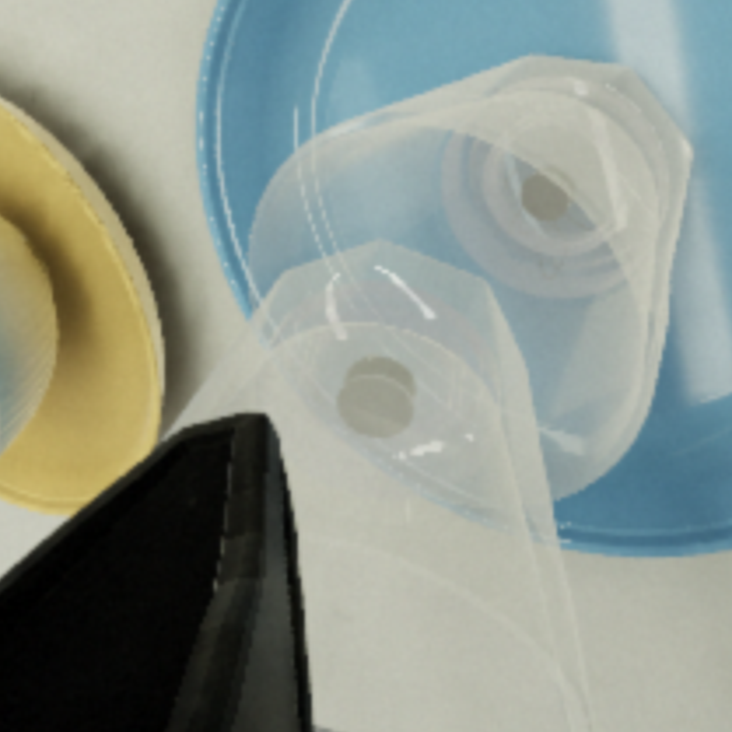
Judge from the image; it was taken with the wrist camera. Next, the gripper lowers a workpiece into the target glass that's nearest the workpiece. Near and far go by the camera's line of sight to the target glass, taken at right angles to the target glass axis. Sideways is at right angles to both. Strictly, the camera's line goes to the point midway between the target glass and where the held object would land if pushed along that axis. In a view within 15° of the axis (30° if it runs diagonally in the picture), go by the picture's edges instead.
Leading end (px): (387, 354)
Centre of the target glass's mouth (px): (428, 326)
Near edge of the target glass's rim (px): (557, 184)
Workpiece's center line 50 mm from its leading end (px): (333, 589)
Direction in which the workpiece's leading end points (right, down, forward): [0.19, -0.52, 0.84]
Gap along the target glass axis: 15.3 mm
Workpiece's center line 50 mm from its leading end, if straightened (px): (216, 541)
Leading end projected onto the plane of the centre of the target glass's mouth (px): (424, 314)

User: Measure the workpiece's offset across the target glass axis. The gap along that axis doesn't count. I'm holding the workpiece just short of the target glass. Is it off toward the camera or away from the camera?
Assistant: It's off toward the camera.

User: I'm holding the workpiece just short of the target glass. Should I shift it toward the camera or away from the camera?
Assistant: I should shift it away from the camera.

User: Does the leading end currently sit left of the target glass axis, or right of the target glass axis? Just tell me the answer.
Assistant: Left

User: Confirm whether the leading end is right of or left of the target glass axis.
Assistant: Left

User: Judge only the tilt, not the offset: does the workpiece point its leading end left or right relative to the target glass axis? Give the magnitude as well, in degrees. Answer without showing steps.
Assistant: Left, 18 degrees

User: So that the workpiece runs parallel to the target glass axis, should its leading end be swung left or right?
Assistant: Right
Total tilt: 19 degrees
